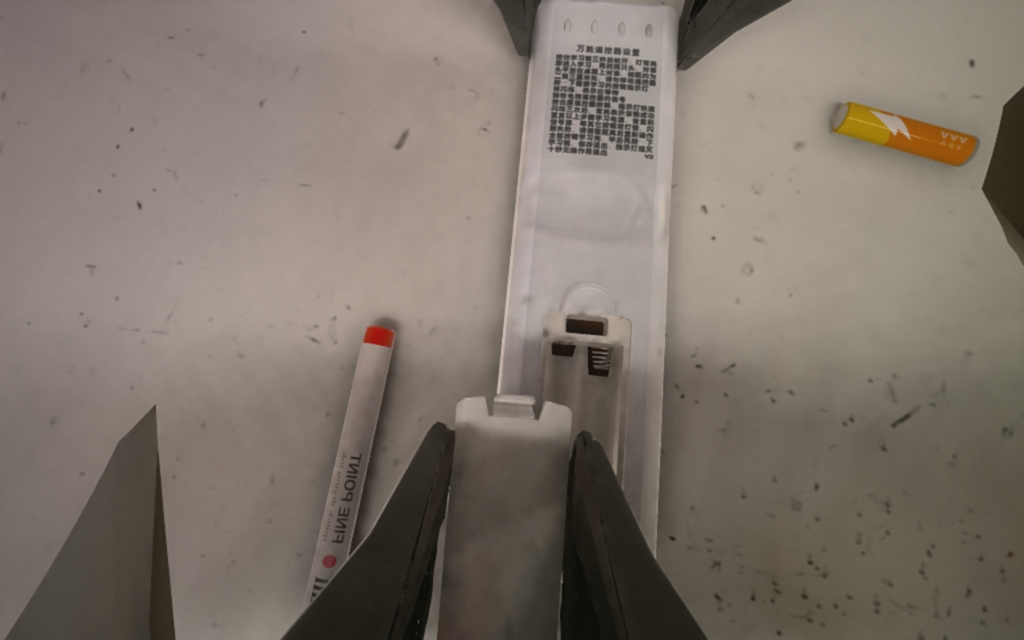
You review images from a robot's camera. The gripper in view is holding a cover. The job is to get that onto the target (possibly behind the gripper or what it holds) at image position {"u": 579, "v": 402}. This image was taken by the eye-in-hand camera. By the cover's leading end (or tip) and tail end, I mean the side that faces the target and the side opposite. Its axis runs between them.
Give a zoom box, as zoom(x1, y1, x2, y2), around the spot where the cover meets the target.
zoom(260, 80, 820, 640)
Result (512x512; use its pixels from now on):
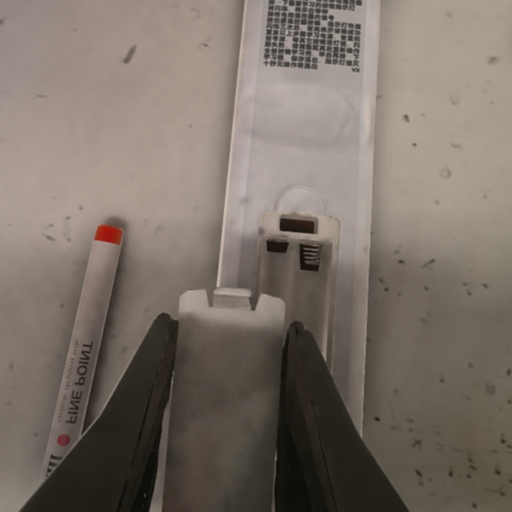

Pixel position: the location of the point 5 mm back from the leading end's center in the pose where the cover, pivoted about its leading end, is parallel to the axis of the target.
(230, 296)

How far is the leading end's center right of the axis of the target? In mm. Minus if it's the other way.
-18.5

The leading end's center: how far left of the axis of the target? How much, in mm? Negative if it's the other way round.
18.5

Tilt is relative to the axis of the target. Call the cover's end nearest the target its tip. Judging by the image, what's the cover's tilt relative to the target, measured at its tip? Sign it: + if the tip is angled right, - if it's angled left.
-4°

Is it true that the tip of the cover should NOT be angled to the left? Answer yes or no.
yes

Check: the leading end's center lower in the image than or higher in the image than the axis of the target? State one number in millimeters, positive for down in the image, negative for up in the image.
0.2

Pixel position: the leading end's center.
(231, 296)

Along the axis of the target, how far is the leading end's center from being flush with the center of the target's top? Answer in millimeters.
Unclear when looking along the axis: roughly 18 to 34 mm. A side view would help.

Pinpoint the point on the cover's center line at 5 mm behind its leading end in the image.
(232, 297)

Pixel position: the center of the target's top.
(291, 294)

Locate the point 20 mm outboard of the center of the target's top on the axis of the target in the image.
(301, 295)

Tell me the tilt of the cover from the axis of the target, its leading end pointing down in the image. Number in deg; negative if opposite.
-4
